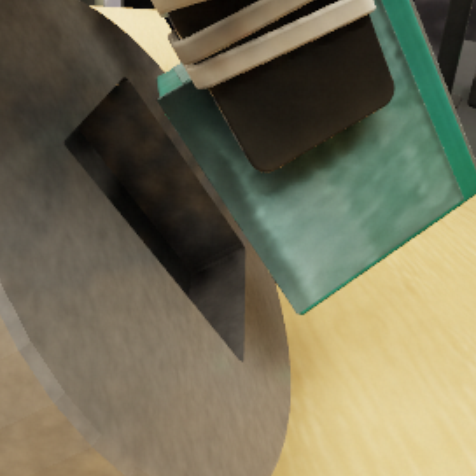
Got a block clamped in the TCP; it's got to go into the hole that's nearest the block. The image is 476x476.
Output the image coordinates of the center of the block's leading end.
(221, 190)
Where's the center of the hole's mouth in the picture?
(180, 210)
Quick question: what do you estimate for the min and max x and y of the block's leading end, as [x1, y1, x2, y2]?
[152, 76, 301, 321]
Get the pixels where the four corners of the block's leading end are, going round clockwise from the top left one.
(152, 76), (261, 245), (301, 321), (156, 100)
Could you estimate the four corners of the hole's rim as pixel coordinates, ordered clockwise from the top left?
(125, 74), (245, 247), (244, 366), (62, 142)
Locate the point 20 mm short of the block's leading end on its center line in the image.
(323, 127)
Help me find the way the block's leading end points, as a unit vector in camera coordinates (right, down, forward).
[-0.84, 0.52, -0.17]
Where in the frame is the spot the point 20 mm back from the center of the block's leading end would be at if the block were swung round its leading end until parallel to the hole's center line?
(331, 136)
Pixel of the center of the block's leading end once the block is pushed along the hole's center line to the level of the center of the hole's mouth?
(180, 211)
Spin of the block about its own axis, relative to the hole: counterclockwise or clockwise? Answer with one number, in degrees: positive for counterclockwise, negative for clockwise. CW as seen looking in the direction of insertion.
-2
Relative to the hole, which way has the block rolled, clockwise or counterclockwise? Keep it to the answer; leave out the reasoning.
clockwise
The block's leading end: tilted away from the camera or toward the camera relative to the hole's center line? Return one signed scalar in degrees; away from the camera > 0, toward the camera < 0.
-14
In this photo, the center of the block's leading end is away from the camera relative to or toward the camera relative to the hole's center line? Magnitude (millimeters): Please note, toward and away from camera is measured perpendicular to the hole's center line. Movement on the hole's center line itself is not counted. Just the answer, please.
toward, 0.1 mm
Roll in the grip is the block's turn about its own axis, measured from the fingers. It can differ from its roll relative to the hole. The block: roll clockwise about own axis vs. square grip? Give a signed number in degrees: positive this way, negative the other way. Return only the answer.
1
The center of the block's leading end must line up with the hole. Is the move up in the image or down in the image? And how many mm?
up, 0.2 mm
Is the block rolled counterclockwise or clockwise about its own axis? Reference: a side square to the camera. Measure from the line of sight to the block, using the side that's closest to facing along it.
counterclockwise
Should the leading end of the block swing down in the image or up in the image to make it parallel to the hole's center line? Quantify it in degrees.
up, 5°
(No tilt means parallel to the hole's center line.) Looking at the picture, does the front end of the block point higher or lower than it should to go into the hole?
lower
